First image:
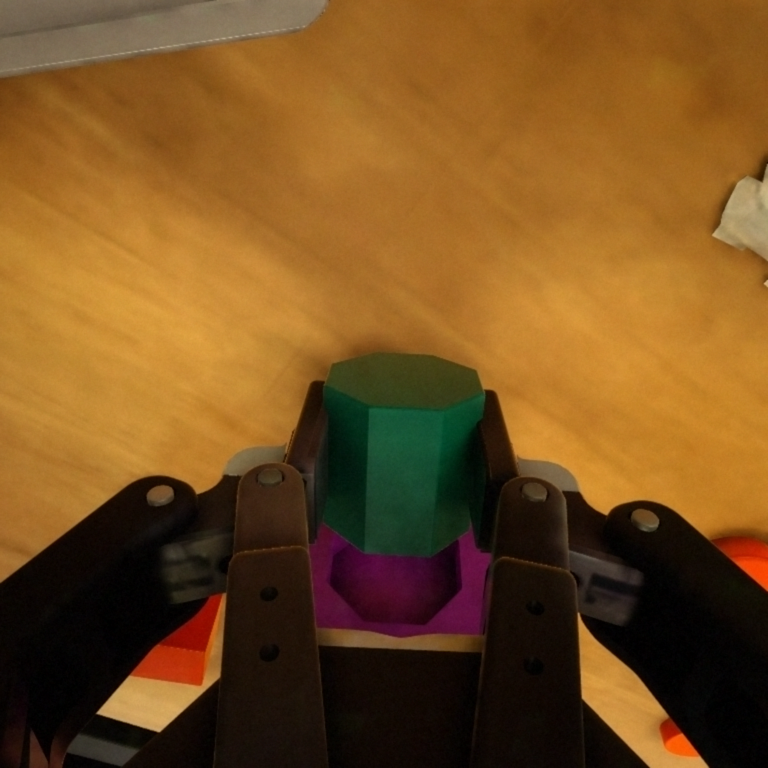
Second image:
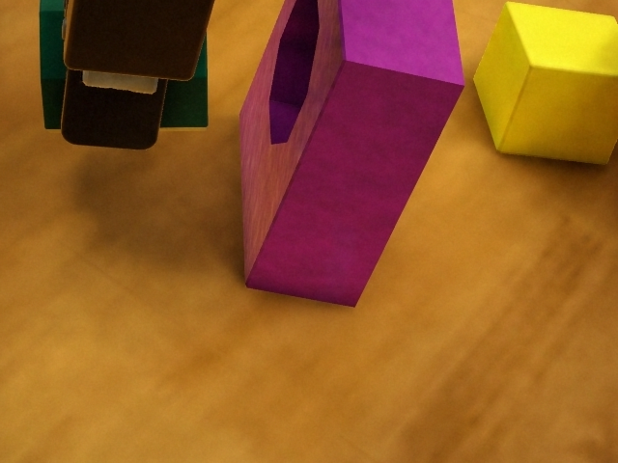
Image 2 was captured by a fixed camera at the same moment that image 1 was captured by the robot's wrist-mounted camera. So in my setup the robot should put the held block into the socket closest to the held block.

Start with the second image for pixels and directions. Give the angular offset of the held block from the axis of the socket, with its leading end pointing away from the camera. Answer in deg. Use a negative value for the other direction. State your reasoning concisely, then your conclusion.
If it were straight, the held block would be seen about 79° from end-on
It's seen about 90° from end-on
Its rear end leans 90 - 79 = 11° away from the camera, so its leading end points toward the camera
Answer: -11
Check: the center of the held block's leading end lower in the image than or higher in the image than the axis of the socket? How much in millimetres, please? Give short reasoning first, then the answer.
Leading end at [206, 49], socket at [293, 65]
Gap along the axis ≈ 21.3 mm
Pushed straight in, it lands at [292, 67]
Its miss has a component of 2.8 px down in the image
Scale that way ≈ 4.19 px/mm
Offset = 2.8 / 4.19 = 0.7 mm
Answer: 0.7 mm lower
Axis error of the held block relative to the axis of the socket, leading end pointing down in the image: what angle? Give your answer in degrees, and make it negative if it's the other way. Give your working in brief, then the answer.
Leading end at [206, 49]
30 mm back along its center line: [79, 51]
If it were straight, that would be at [82, 23]
The difference has a component of 28.1 px down in the image
At about 4.28 px/mm, that's 28.1 / 4.28 = 6.6 mm
Its rear end leans asin(6.6 / 30) = 13° that way, so its leading end points up in the image
Answer: -13
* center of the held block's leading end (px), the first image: [397, 510]
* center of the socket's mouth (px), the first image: [395, 560]
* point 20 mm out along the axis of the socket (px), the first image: [399, 515]
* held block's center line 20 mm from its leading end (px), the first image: [401, 443]
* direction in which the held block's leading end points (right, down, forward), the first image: [-0.04, 0.93, 0.36]
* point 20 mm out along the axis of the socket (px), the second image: [212, 48]
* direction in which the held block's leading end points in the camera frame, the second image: [1.00, -0.02, 0.05]
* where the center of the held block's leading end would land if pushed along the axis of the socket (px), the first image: [394, 559]
